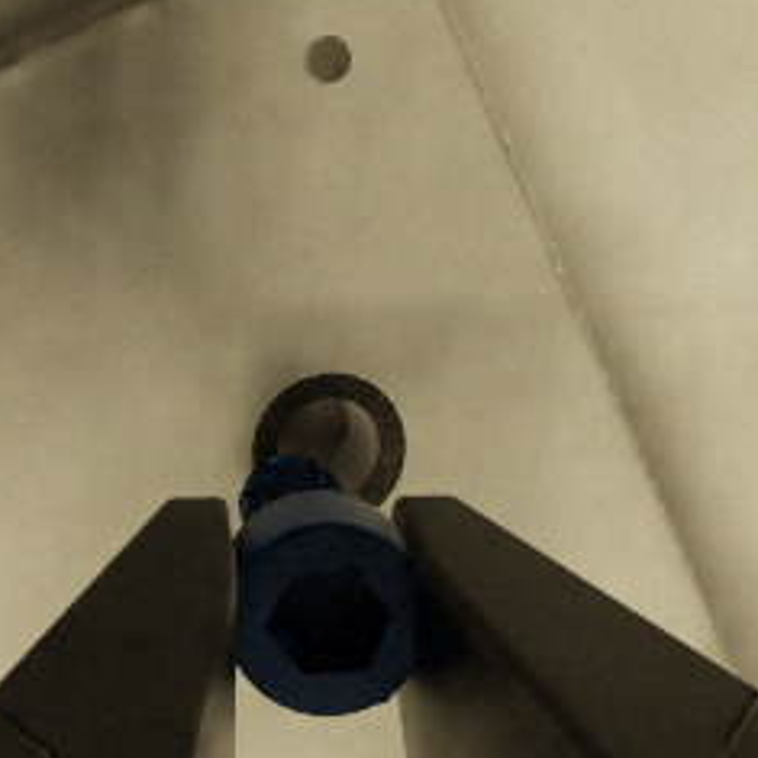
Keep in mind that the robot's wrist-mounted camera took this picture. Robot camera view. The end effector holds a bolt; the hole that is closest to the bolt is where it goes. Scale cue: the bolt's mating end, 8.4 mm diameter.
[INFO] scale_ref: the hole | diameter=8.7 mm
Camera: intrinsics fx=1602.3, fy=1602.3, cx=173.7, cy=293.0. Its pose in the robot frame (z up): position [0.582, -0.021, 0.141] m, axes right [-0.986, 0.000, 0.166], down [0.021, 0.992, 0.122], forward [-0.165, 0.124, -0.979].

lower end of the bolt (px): (290, 503)
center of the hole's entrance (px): (329, 451)
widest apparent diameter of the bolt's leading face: 104 px
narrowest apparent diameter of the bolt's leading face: 99 px
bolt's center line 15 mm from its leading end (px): (306, 555)
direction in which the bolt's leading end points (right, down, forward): [0.00, -0.12, 0.99]
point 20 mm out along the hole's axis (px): (404, 513)
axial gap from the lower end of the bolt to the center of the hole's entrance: 4 mm
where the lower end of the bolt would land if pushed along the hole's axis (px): (279, 492)
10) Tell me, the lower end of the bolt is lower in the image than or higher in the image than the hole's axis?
lower
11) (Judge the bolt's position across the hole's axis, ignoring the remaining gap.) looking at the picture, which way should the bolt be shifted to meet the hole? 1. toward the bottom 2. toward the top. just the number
2
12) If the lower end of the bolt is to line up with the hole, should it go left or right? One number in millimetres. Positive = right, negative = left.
4
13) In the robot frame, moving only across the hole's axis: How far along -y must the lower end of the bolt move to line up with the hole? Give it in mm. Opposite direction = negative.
3
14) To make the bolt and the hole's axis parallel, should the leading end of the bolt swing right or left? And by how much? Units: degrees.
9° left
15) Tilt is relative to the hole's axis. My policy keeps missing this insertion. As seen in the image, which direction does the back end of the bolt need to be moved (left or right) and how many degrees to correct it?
Right, 9 degrees
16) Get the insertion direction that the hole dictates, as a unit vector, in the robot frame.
[0.00, 0.00, -1.00]
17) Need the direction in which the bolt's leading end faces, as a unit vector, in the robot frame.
[-0.16, 0.01, -0.99]
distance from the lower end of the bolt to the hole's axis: 5 mm
